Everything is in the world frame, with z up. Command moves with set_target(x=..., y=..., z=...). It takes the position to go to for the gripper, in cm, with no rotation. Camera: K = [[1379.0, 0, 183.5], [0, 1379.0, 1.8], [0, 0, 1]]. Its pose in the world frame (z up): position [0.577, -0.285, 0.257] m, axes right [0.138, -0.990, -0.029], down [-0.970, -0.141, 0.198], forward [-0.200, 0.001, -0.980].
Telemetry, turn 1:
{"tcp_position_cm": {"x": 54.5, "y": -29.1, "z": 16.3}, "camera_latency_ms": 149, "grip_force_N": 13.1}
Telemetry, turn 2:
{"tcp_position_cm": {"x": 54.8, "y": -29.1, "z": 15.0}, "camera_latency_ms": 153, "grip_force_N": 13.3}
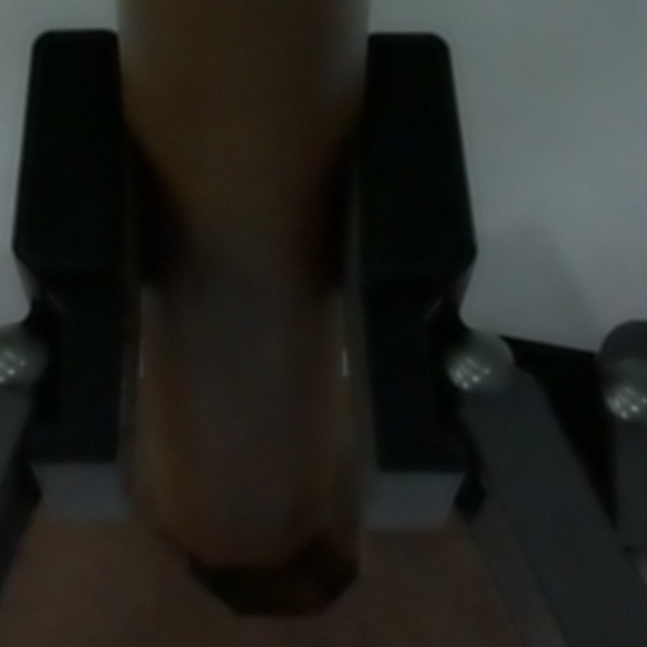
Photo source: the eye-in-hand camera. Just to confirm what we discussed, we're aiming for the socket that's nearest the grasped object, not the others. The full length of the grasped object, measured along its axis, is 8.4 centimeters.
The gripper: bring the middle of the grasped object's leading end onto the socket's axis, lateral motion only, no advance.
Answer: set_target(x=54.8, y=-29.4, z=15.2)
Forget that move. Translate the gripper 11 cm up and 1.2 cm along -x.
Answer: set_target(x=53.6, y=-29.1, z=26.0)
